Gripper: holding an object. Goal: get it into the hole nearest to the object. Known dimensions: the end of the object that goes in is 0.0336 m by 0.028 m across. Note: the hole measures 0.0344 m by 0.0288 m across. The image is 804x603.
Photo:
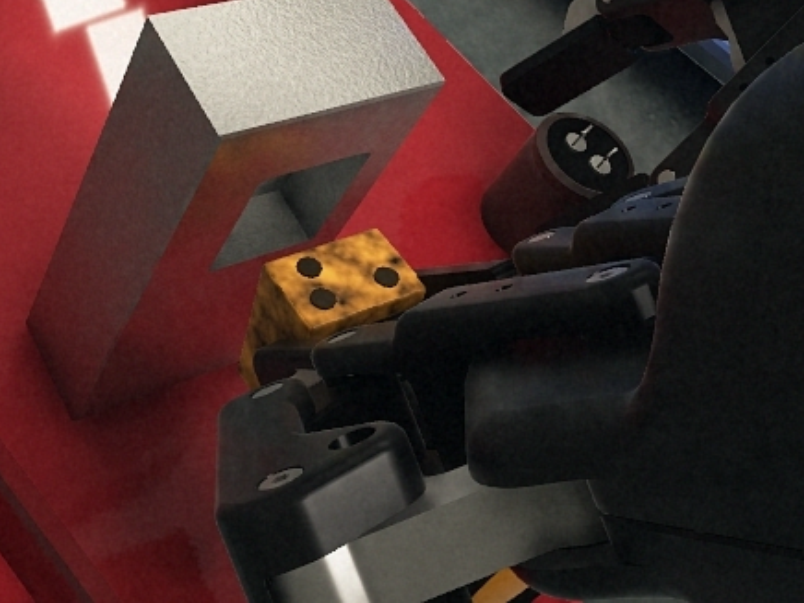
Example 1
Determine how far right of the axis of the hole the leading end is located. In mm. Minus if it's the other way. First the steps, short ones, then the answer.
Leading end at (304, 299), hole at (289, 212)
Gap along the axis ≈ 17.5 mm
Pushed straight in, it lands at (264, 230)
Its miss has a component of 30.6 px left
Scale that way ≈ 4.73 px/mm
Offset = 30.6 / 4.73 = 6.5 mm
Answer: -6.5
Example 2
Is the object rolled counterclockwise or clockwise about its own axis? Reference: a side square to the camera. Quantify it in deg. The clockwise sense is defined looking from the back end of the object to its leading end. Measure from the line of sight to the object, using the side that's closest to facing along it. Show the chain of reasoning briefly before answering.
Across its leading end, its midline runs from (247, 318) to (359, 280)
Square to the camera, that would run from (250, 340) to (358, 257)
So it's rolled about 34° clockwise
Answer: 34° clockwise
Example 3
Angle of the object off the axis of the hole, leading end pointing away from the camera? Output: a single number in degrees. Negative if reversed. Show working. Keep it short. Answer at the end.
If it were straight, the object would be seen about 73° from end-on
It's seen about 60° from end-on
Its back end leans 73 - 60 = 13° toward the camera, so its leading end points away from the camera
Answer: 13
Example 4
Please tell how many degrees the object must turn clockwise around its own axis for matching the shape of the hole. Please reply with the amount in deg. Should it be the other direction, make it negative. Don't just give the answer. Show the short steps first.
Across its leading end, its midline runs from (247, 318) to (359, 280)
Matched to the hole, that would run from (247, 316) to (358, 282)
So it's rolled about 3° counterclockwise
Answer: 3
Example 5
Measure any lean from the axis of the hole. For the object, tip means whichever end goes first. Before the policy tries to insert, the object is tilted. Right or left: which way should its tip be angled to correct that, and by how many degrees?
Right, 6 degrees
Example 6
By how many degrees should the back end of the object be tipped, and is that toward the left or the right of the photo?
6°, toward the left.
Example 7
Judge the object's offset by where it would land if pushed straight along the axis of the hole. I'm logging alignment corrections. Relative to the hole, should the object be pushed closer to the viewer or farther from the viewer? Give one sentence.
It should be pushed closer to the viewer.
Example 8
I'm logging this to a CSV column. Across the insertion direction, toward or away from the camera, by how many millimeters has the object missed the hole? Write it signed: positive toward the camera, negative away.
-1.9
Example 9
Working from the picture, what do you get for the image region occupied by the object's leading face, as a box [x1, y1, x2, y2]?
[234, 224, 377, 370]
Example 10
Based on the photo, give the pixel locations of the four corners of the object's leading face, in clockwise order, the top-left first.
(260, 262), (377, 224), (343, 331), (234, 370)
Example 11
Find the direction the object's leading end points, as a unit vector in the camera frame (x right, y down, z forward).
[-0.50, -0.63, 0.59]
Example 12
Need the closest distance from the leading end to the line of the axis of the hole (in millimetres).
6.8
